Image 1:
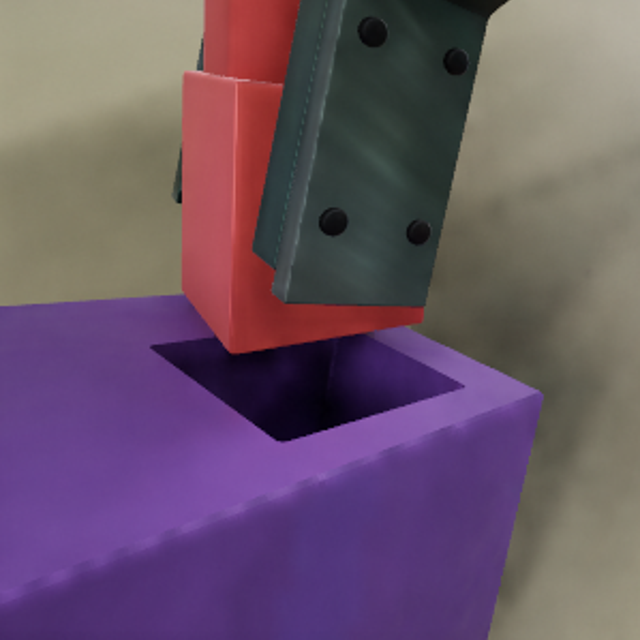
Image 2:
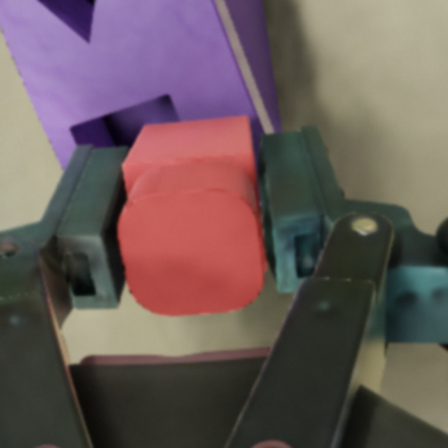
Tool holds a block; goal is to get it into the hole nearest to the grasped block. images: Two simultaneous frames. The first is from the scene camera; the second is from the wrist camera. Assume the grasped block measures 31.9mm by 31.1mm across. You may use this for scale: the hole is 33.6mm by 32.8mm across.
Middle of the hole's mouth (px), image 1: [316, 367]
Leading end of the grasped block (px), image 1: [301, 306]
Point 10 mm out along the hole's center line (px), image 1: [328, 305]
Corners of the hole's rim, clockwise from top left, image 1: [147, 345], [339, 320], [467, 386], [280, 443]
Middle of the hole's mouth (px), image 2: [139, 160]
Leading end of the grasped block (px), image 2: [202, 172]
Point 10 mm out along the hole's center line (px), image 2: [135, 174]
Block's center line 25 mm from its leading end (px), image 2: [198, 201]
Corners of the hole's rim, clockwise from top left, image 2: [68, 127], [168, 93], [210, 190], [113, 220]
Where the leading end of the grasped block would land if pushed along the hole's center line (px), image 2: [202, 167]
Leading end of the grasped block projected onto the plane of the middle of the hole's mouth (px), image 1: [298, 324]
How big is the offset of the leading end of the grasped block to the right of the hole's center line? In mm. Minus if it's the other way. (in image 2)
19
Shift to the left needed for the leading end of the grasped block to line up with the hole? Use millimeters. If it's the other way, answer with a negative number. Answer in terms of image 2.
19
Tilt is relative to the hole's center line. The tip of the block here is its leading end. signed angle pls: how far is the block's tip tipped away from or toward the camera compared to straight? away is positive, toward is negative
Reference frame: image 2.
+7°
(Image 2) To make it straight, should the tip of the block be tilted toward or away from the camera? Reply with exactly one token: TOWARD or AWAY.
TOWARD
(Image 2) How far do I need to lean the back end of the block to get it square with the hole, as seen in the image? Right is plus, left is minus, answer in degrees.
2°
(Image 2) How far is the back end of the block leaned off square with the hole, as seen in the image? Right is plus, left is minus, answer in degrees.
-2°
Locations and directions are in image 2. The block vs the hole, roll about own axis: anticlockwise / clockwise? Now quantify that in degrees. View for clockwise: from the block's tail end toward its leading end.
Clockwise, 14 deg
